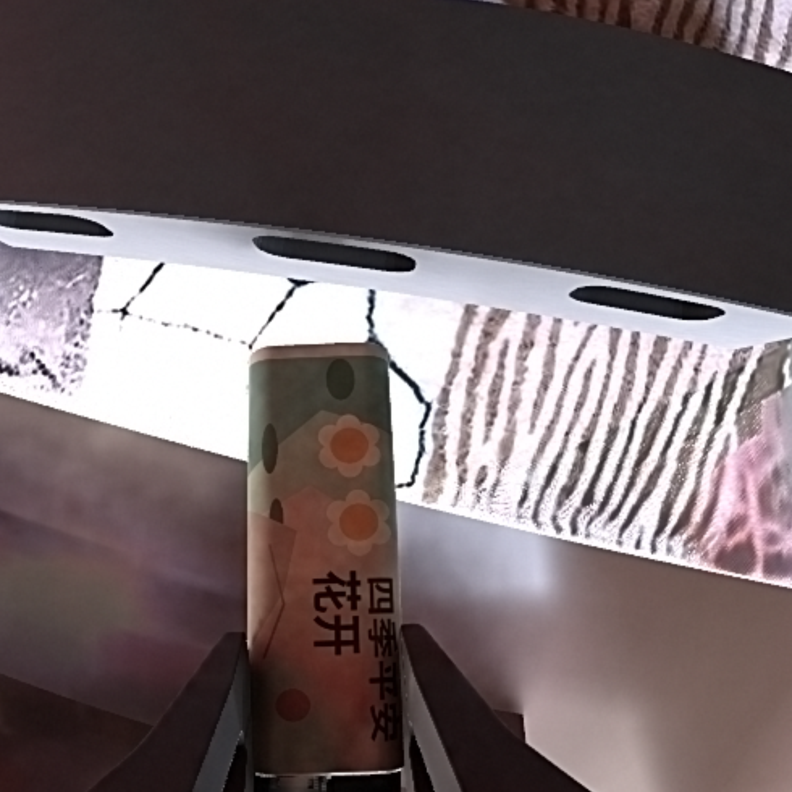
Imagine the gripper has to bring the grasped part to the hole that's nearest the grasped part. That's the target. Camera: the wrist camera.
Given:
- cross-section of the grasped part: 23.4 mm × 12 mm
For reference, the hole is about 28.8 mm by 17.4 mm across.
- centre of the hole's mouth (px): (334, 254)
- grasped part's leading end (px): (318, 356)
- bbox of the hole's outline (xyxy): [252, 235, 416, 272]
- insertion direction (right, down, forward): [0.15, -0.99, 0.03]
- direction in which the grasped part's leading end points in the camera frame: [-0.02, -0.93, 0.36]
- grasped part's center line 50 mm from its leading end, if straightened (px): (275, 639)
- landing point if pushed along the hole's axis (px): (334, 251)
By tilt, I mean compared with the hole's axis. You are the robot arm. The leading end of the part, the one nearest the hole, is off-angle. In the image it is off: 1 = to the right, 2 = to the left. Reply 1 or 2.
2
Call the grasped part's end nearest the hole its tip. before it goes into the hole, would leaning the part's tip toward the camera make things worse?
no
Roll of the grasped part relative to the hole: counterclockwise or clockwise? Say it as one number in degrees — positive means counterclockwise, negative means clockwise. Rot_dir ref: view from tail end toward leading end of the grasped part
-1
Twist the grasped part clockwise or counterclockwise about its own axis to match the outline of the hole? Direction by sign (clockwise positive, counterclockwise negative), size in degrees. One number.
-1
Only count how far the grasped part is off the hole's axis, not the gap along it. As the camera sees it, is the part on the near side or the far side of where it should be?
the near side
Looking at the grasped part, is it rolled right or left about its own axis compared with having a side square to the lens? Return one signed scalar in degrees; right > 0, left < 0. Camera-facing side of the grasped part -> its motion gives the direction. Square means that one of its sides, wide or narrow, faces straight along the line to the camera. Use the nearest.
-2
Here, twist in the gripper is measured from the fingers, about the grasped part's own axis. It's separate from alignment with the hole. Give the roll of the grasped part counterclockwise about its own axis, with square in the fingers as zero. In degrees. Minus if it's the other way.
1
